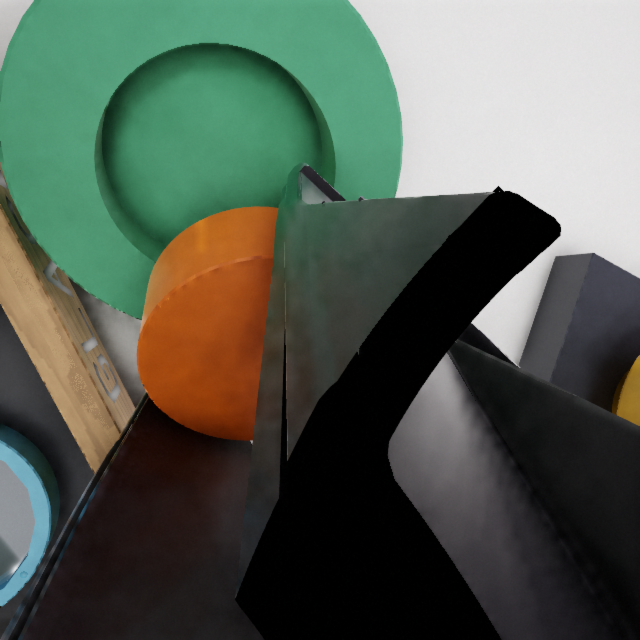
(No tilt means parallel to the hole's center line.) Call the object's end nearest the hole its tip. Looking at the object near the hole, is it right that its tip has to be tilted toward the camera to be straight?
No
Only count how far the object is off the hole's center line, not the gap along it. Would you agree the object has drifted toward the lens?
No
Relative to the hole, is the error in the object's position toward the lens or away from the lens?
Away from the lens
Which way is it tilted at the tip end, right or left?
right
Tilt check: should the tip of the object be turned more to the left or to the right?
left
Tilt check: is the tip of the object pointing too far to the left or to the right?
right
